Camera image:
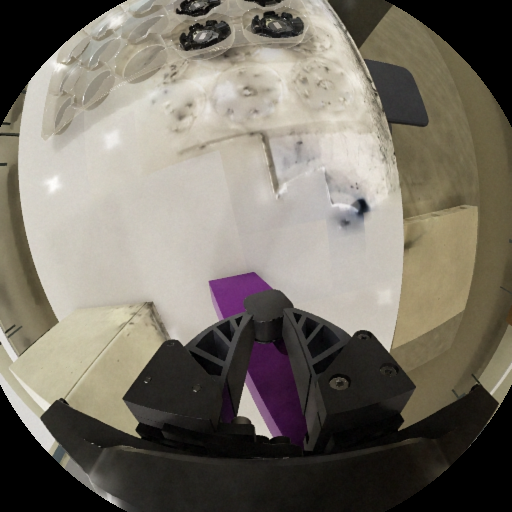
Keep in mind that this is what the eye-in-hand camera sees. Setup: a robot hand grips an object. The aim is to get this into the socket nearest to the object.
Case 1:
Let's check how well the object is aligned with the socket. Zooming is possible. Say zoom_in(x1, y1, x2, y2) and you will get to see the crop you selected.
zoom_in(210, 280, 350, 420)
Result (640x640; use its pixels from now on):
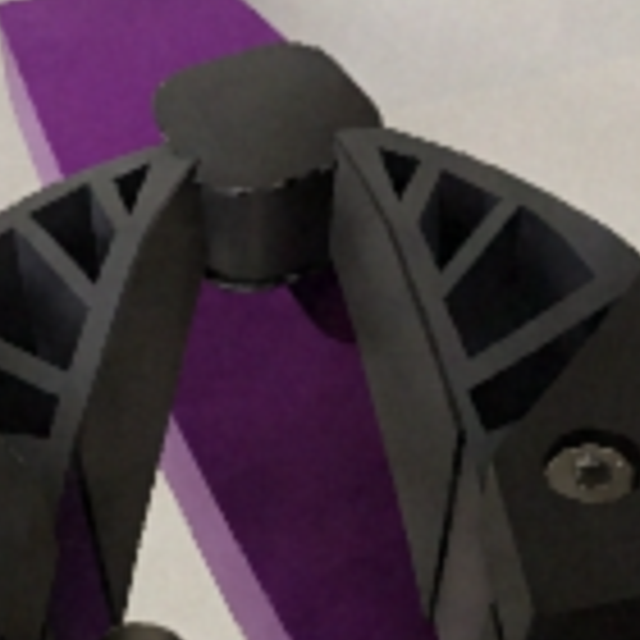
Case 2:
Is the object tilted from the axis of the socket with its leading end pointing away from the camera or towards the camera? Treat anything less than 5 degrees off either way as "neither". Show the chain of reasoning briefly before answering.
If it were straight, the object would be seen about 52° from end-on
It's seen about 43° from end-on
Its back end leans 52 - 43 = 9° towards the camera, so its leading end points away from the camera
=> Away
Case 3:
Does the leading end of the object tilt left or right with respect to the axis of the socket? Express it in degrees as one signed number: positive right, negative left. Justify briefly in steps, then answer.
Leading end at (269, 217)
20 mm back along its center line: (264, 114)
If it were straight, that would be at (263, 100)
The difference has a component of 2.9 px right
At about 7.52 px/mm, that's 2.9 / 7.52 = 0.4 mm
Its back end leans asin(0.4 / 20) = 1° that way, so its leading end points left
=> -1
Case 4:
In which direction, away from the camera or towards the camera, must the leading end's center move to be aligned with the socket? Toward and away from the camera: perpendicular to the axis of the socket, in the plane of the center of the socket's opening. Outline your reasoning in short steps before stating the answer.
Leading end at (269, 217), socket at (371, 280)
Gap along the axis ≈ 26.5 mm
Pushed straight in, it lands at (274, 342)
Its miss has a component of 61.0 px towards the camera
Scale that way ≈ 4.02 px/mm
Offset = 61.0 / 4.02 = 15.2 mm
=> Away
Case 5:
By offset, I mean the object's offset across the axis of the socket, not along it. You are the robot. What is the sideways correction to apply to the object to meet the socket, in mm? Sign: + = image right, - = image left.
+16.2 mm
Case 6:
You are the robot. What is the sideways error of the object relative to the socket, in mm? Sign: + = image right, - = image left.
-16.2 mm
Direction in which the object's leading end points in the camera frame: [0.07, 0.90, 0.44]
